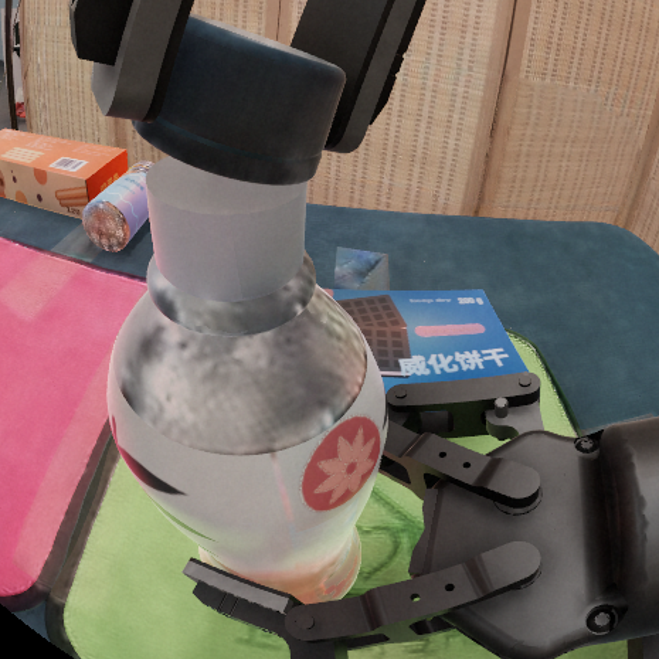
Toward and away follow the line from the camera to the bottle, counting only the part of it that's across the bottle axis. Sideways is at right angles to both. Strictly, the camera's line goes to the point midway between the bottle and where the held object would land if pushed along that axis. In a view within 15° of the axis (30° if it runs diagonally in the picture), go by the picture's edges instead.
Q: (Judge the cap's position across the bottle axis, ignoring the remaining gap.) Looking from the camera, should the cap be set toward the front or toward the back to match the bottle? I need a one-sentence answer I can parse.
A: It should be set toward the front.
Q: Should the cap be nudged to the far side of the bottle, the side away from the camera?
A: No
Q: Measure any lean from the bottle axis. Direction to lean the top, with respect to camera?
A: Toward the camera.
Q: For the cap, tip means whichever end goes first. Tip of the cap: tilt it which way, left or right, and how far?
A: 16° to the right
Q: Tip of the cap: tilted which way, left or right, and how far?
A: 16° to the left
